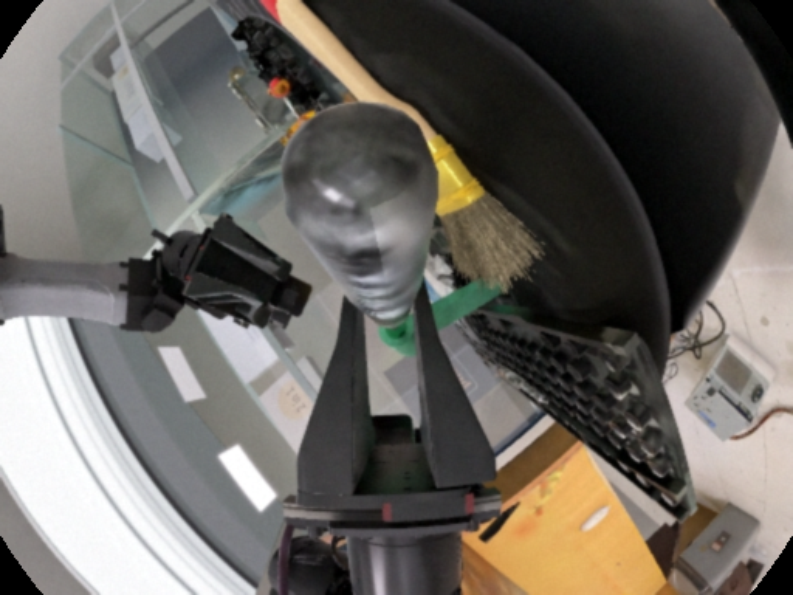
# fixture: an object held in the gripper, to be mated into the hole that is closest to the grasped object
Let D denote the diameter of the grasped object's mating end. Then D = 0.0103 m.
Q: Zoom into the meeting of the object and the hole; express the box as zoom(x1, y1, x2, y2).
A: zoom(300, 220, 460, 380)
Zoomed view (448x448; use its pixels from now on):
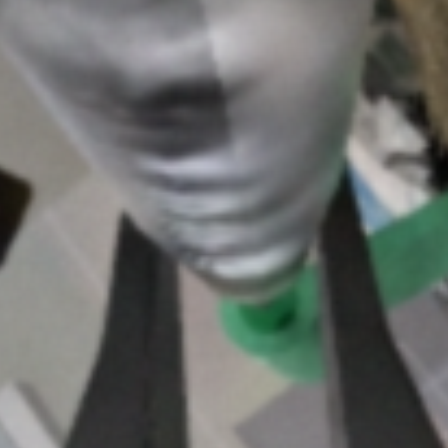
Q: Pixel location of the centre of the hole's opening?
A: (268, 303)
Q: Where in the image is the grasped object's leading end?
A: (262, 299)
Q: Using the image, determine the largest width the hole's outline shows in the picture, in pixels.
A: 63 px
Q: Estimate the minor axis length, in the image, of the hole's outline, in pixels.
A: 58 px
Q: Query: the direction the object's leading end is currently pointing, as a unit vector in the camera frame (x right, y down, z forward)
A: [0.03, 0.25, 0.97]
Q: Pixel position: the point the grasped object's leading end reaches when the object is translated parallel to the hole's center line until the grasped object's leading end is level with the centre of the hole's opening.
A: (268, 304)
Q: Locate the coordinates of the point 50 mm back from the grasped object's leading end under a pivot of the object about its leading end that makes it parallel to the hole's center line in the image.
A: (173, 217)
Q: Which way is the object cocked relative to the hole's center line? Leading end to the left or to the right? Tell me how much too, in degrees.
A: left, 14 degrees
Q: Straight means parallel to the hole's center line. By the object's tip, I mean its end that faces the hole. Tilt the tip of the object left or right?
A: Right
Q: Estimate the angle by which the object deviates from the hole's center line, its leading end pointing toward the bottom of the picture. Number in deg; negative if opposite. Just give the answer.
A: -6
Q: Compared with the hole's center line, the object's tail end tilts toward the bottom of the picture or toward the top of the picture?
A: down
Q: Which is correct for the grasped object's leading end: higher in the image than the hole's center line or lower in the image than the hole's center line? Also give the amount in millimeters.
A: 0 mm
